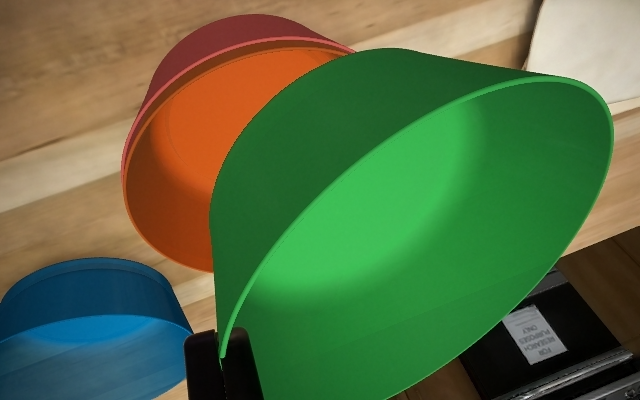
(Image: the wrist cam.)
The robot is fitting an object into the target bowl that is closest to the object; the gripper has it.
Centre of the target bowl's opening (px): (281, 184)
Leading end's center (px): (347, 186)
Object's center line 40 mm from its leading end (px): (419, 268)
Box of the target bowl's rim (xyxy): [127, 50, 409, 272]
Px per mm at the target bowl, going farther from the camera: 1.7
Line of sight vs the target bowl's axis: 46 deg
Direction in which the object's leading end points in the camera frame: [-0.47, -0.60, 0.65]
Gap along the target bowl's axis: 30 mm
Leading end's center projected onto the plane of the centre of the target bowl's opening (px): (319, 134)
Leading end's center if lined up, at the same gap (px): (303, 238)

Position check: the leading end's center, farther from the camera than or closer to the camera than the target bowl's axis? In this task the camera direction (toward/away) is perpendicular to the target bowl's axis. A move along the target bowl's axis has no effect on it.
Closer

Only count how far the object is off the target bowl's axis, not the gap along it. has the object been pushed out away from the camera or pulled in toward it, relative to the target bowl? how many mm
pulled in toward the camera, 16 mm

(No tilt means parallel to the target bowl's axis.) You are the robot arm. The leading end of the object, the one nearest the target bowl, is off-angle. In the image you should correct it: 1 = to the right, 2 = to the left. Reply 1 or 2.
1

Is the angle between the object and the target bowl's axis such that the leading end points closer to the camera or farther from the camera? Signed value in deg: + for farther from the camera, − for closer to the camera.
1
